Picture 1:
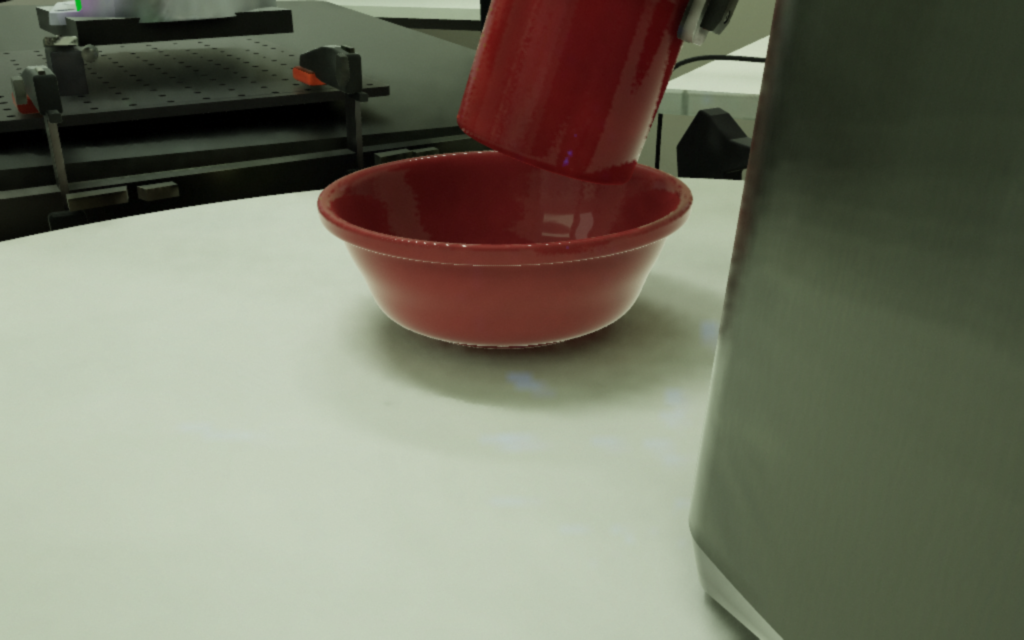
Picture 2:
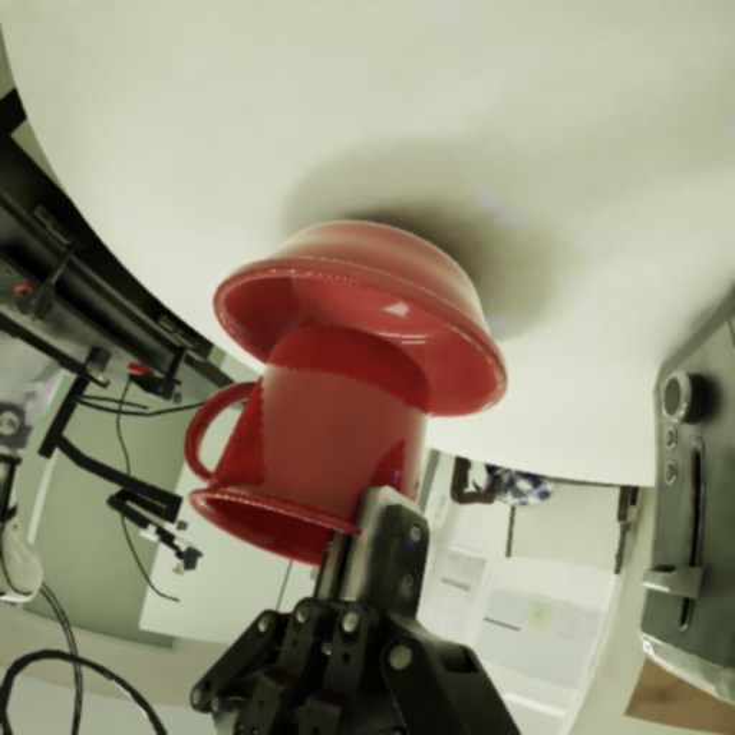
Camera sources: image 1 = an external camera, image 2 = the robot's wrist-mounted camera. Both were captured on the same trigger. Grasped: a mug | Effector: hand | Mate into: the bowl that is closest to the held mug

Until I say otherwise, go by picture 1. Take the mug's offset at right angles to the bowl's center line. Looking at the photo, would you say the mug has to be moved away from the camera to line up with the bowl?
No
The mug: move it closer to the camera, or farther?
Closer
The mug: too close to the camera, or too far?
Too far
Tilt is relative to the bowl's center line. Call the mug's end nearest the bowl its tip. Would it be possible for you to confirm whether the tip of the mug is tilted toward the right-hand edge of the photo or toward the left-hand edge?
It is tilted toward the left-hand edge.
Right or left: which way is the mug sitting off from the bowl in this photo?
right
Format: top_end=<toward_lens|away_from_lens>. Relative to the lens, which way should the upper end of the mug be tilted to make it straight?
top_end=toward_lens
